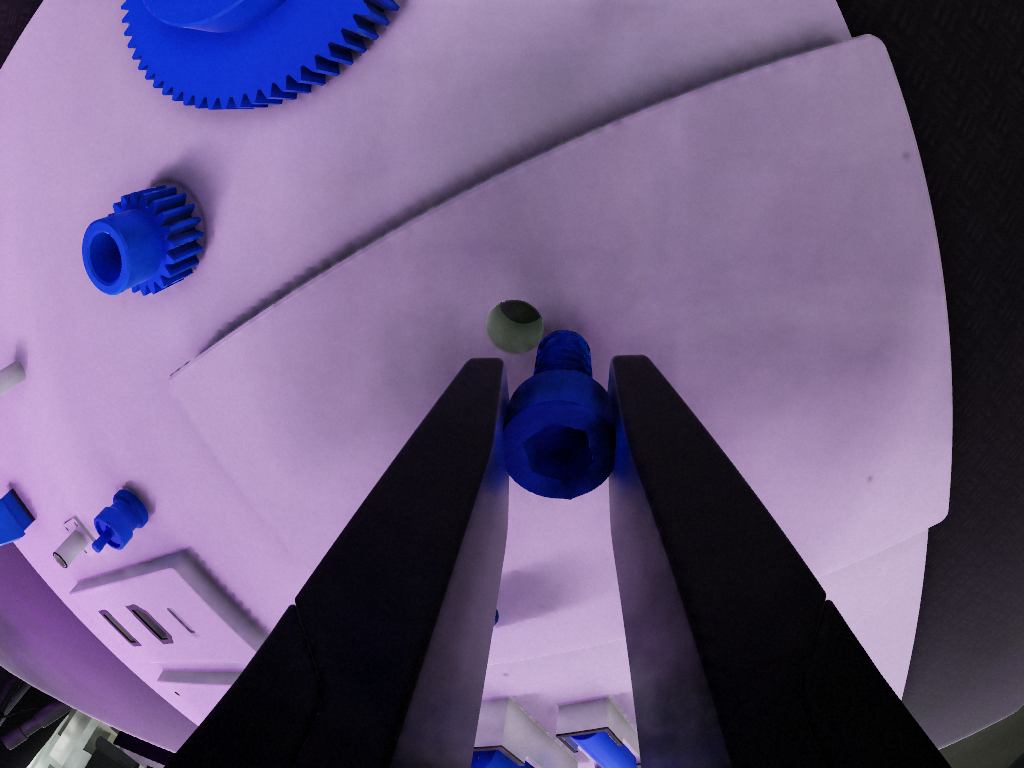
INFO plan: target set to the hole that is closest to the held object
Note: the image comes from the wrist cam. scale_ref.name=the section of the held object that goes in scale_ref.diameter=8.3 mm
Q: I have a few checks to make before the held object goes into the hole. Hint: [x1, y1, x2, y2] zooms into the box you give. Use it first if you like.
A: [460, 260, 690, 490]
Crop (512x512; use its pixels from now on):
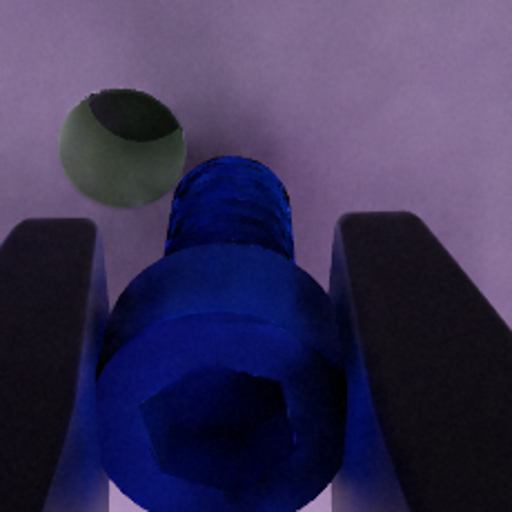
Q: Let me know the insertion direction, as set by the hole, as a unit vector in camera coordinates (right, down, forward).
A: [0.11, -0.45, 0.89]
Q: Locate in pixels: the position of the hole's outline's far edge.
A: (112, 206)
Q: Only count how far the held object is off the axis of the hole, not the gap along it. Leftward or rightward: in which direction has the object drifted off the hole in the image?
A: Rightward
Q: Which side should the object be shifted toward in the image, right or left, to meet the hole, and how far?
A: Left, 8 mm
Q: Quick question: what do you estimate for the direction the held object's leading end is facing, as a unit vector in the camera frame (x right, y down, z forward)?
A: [0.12, -0.44, 0.89]
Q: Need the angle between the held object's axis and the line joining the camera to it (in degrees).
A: 23
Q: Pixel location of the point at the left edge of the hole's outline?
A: (59, 139)
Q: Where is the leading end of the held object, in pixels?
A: (230, 208)
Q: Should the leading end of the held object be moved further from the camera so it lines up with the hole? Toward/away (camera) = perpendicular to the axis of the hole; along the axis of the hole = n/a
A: No
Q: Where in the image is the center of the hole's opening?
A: (121, 149)
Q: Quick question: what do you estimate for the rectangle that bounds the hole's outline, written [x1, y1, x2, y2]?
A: [59, 90, 183, 207]
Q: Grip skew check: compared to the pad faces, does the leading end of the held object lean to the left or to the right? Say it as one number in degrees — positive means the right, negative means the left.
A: +3
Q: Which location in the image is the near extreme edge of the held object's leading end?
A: (242, 153)
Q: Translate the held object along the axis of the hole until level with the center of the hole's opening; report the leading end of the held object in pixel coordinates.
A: (231, 192)
